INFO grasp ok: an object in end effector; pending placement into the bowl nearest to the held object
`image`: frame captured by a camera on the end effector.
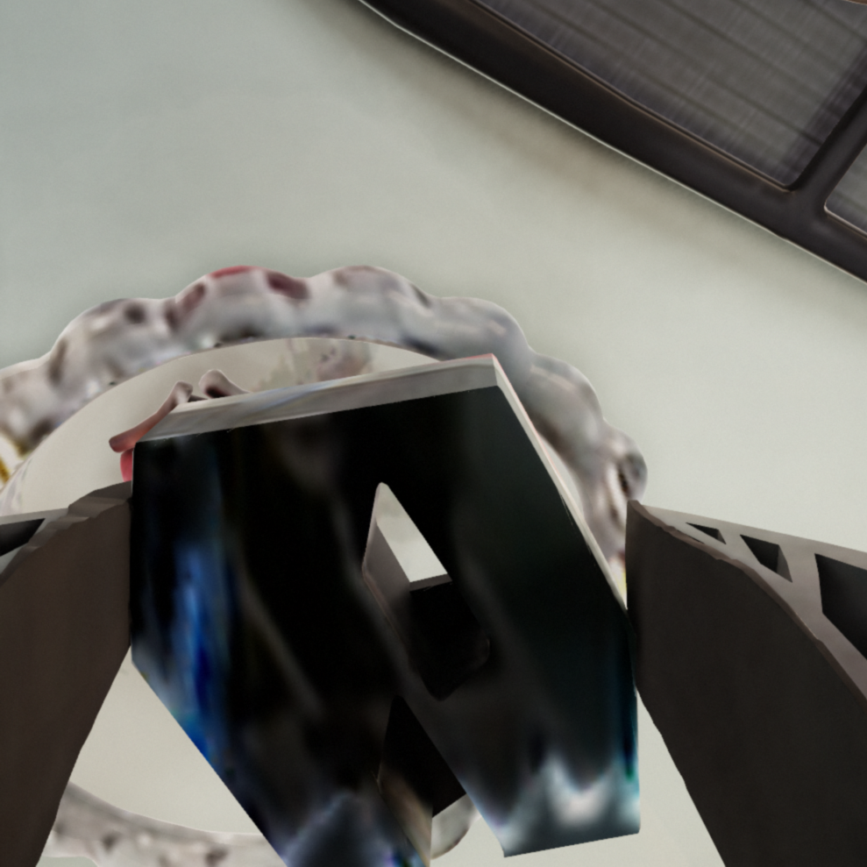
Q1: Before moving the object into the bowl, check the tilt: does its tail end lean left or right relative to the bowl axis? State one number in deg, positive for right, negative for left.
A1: -5.5

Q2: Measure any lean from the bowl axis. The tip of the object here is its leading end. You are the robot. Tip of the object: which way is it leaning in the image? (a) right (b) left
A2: a

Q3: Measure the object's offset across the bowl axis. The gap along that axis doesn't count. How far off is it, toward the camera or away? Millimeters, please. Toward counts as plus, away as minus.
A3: +11.9 mm

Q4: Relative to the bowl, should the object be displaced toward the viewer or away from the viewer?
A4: Away from the viewer

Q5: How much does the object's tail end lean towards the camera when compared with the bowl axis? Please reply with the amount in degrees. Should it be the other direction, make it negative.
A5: 18.1

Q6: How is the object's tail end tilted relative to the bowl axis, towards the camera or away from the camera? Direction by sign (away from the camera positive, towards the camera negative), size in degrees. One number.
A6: -18.1

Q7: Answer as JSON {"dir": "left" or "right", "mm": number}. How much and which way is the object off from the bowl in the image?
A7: {"dir": "right", "mm": 11.5}

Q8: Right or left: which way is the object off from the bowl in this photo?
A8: It's off to the right.
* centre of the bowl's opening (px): (301, 630)
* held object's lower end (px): (400, 588)
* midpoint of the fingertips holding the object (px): (394, 593)
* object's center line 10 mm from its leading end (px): (400, 626)
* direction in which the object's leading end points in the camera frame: [-0.13, -0.15, 0.98]
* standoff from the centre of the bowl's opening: 10.3 mm
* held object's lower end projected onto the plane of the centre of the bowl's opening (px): (389, 531)
